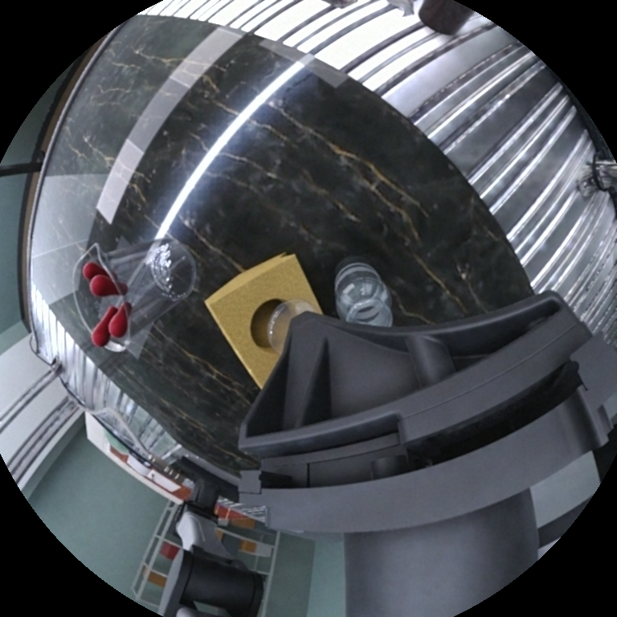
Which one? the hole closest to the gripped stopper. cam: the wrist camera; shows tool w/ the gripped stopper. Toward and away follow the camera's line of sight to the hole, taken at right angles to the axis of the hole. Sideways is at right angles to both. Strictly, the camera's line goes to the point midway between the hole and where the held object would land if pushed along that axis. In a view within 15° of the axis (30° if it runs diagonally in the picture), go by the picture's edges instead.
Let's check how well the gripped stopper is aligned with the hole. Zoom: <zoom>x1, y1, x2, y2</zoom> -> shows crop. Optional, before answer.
<zoom>230, 270, 350, 390</zoom>
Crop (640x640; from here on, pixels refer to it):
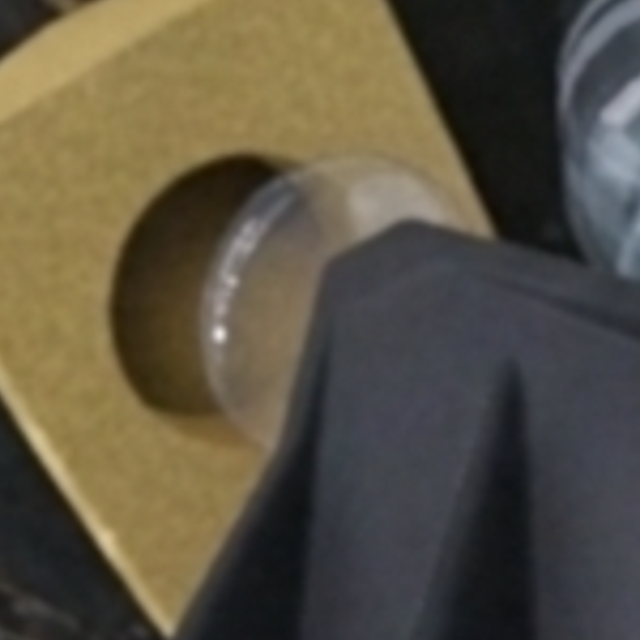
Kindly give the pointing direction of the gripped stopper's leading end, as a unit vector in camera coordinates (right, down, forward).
[-0.59, -0.11, 0.80]
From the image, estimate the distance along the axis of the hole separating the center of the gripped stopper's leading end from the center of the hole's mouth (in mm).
19.9 mm
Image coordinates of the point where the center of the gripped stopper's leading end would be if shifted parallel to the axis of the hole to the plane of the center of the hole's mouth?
(271, 286)
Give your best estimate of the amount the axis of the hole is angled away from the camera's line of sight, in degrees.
24.4°
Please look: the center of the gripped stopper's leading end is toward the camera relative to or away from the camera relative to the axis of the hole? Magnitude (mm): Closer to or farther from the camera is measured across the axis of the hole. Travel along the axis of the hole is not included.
Away, 1.8 mm
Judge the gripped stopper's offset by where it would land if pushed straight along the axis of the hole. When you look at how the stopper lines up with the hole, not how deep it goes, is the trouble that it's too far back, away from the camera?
Yes
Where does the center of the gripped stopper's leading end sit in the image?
(336, 310)
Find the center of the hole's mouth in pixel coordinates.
(251, 302)
